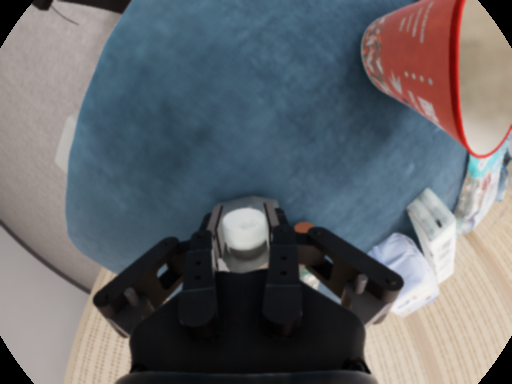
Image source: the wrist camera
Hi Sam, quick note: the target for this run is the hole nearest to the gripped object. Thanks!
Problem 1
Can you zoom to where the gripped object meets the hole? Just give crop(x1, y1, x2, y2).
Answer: crop(200, 200, 300, 300)
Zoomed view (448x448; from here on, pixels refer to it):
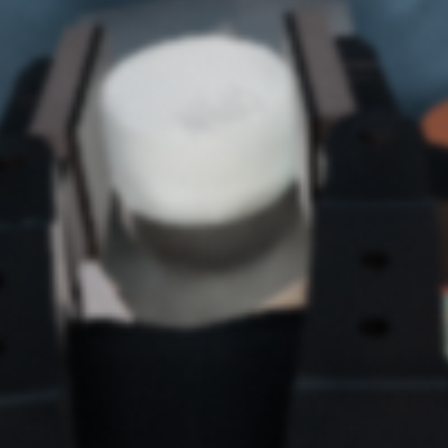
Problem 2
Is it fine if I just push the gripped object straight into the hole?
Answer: No. Tilt the gripped object's tail end 8° to the left and 23° toward the viewer, pivoting on its leading end. Then push it straight in.
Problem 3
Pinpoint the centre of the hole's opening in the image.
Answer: (210, 188)
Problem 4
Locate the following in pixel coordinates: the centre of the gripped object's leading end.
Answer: (204, 165)
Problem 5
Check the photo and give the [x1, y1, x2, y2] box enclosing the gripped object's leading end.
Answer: [112, 115, 298, 225]
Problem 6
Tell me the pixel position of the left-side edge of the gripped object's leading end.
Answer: (112, 181)
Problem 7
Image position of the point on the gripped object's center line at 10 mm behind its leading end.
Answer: (198, 115)
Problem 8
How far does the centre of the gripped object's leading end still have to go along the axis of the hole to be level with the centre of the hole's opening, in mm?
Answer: 7 mm
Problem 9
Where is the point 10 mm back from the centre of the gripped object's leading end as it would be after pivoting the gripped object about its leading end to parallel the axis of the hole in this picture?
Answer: (195, 134)
